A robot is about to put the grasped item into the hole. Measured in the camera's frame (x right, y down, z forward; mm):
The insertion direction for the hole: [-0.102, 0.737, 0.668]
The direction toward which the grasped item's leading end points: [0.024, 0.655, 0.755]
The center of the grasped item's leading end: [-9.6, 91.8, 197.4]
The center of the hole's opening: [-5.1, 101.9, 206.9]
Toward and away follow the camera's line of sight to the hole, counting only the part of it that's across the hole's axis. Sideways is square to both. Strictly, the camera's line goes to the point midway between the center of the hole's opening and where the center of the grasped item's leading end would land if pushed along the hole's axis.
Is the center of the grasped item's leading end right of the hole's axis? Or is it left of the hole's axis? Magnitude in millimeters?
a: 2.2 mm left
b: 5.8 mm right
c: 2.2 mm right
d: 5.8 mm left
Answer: d
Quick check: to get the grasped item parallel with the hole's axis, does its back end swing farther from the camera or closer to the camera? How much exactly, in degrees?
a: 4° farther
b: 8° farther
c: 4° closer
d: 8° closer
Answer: b
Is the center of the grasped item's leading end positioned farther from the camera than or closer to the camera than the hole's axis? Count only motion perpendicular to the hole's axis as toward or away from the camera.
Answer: closer
